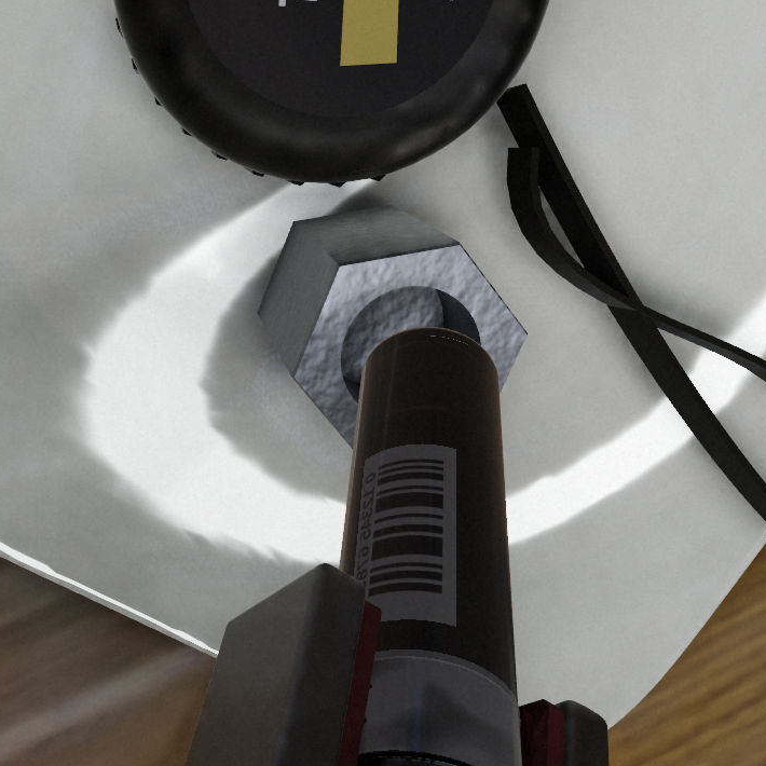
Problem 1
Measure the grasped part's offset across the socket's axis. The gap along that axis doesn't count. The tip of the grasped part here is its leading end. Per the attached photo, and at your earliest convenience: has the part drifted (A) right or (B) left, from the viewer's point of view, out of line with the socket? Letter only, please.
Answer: B
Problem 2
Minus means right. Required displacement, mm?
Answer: -0.6 mm
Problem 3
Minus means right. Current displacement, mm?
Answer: 0.6 mm
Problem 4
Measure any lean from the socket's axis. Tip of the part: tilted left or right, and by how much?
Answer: Right by 15°
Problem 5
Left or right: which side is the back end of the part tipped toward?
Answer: Left
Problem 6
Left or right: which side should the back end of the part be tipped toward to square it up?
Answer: Right
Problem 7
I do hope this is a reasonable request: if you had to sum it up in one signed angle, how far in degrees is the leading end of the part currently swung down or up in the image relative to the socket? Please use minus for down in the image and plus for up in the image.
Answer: +23°
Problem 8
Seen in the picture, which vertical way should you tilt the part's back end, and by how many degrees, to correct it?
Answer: Up, 23°
